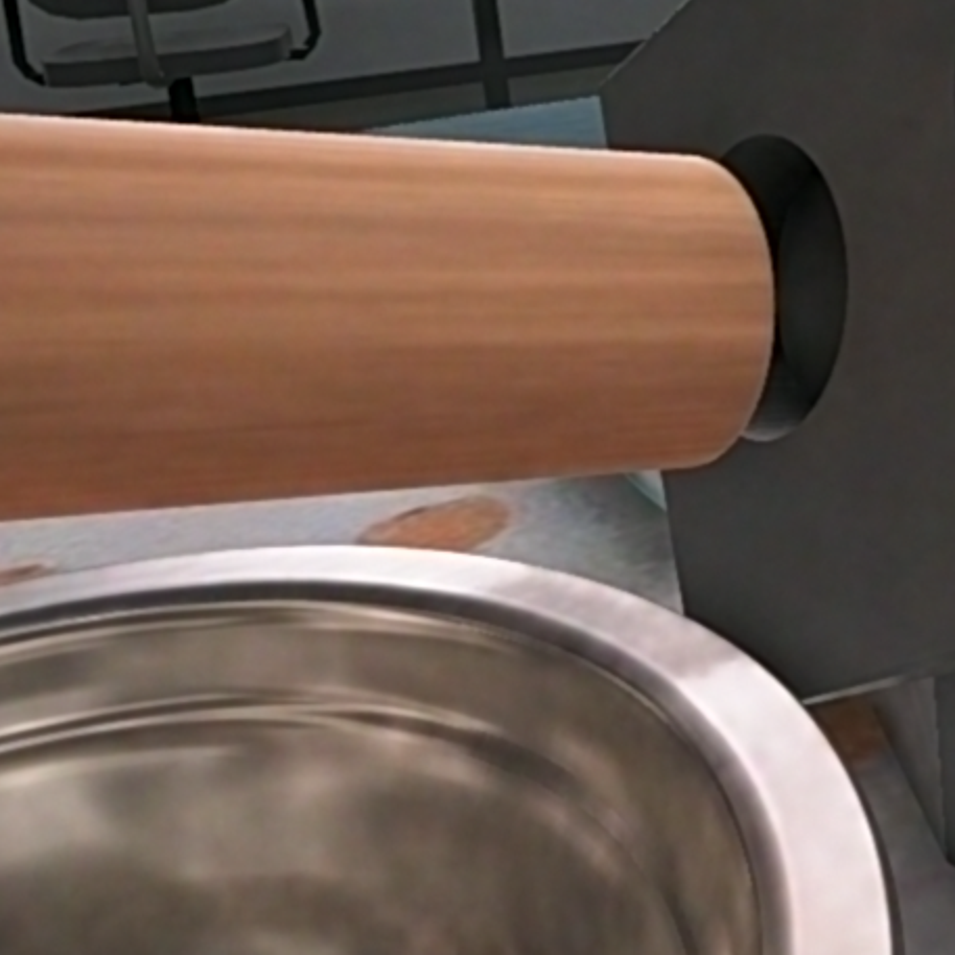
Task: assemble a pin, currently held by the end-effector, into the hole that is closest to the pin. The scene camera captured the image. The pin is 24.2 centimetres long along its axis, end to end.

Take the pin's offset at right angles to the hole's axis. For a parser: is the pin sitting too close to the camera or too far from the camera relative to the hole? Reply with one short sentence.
It is too close to the camera.
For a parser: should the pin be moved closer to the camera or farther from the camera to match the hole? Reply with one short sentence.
It should be moved farther from the camera.
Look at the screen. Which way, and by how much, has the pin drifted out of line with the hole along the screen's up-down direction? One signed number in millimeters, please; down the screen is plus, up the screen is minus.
+2.1 mm
